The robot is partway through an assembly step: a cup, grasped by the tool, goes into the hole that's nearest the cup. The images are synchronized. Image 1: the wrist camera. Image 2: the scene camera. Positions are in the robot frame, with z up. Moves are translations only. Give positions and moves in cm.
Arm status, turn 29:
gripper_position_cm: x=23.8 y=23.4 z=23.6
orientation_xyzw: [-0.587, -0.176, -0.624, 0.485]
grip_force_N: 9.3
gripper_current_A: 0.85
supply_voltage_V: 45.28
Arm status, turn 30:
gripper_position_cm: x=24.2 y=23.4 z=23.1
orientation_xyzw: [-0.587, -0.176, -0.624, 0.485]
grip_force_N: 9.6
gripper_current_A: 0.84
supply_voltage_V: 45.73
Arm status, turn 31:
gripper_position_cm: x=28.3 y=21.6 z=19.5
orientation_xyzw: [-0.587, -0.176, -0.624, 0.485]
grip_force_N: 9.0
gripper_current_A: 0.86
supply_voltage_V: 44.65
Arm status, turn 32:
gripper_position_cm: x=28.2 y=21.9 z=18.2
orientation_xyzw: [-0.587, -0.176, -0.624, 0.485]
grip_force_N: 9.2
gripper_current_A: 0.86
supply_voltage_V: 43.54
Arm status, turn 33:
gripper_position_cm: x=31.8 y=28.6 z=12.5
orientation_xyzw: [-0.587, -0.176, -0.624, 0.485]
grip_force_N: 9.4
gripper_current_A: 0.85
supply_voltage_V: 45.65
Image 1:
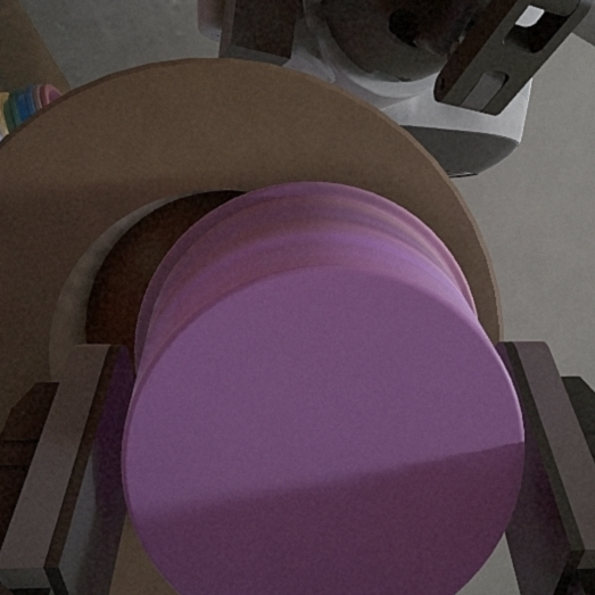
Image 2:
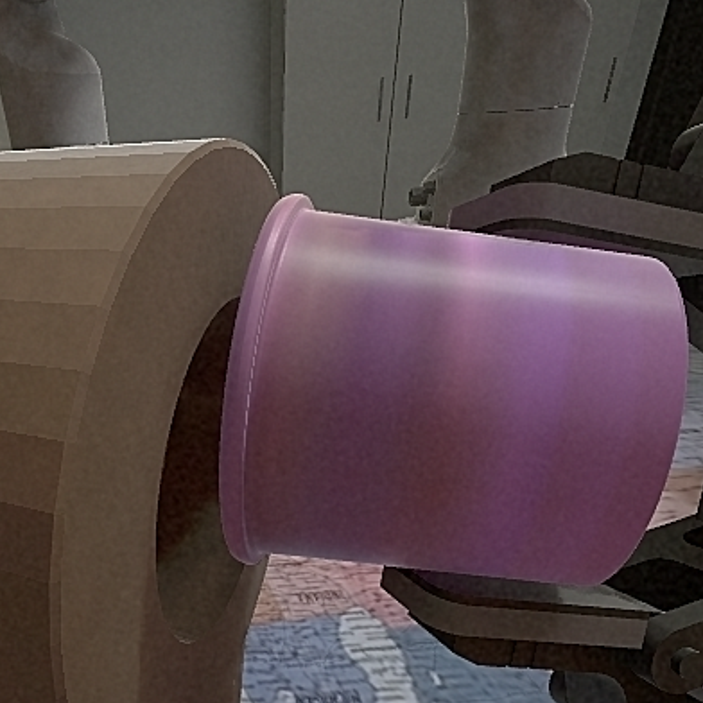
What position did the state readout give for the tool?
x=31.8 y=28.6 z=12.5

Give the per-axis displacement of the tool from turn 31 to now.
x=3.5 y=7.0 z=-7.0
